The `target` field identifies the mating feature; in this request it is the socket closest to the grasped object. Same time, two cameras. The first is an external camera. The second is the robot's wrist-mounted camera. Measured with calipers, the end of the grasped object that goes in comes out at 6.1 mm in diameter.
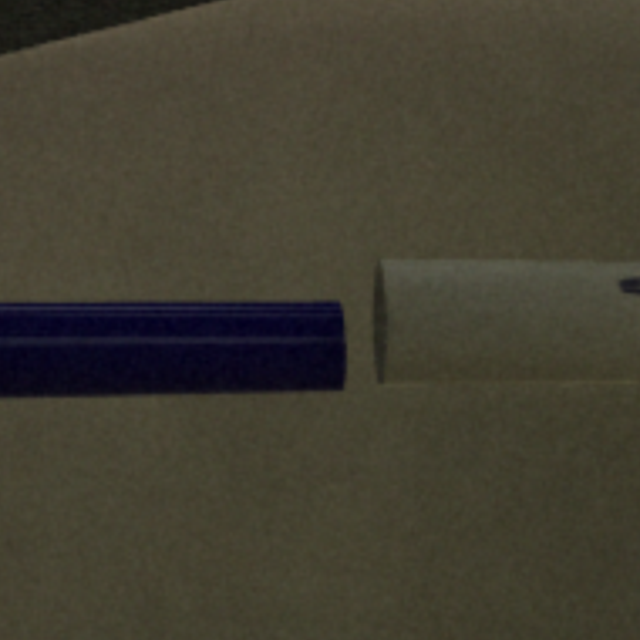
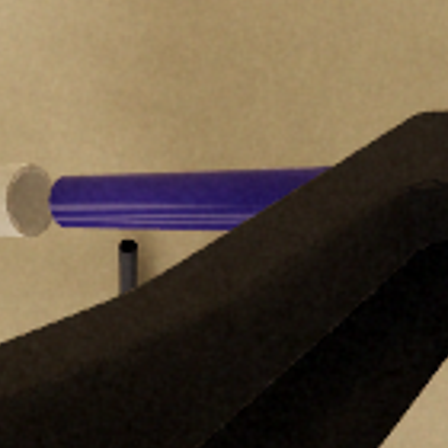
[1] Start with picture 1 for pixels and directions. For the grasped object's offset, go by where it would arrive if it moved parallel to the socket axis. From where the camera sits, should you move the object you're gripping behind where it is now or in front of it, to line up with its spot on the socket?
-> In front
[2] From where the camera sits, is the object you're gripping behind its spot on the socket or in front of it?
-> Behind
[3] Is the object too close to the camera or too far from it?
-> Too far
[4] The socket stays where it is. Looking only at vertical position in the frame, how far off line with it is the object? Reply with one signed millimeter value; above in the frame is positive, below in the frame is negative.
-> -1.6 mm
